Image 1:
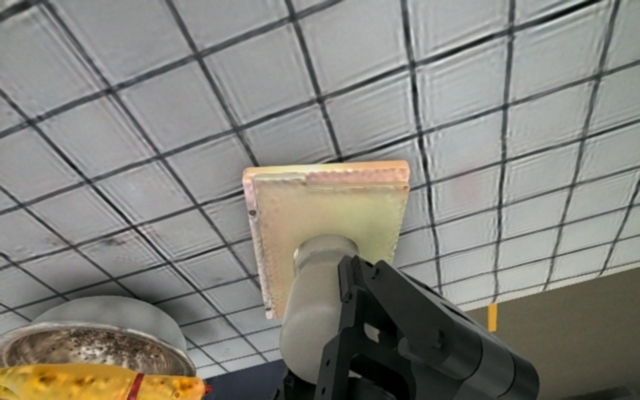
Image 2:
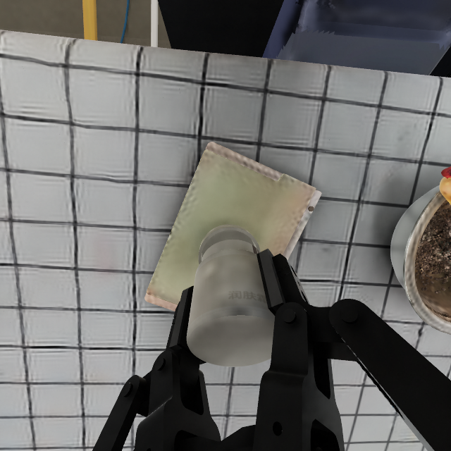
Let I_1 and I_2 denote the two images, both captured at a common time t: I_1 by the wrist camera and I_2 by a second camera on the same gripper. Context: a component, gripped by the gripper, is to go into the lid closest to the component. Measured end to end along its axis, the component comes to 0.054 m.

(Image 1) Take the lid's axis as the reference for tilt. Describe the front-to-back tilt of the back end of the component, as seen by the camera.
Leaning toward the camera

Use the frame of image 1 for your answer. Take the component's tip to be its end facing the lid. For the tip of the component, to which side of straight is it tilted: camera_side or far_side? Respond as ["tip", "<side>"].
["tip", "far_side"]

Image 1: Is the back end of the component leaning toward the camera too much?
Yes

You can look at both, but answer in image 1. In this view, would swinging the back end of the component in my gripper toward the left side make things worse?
Yes
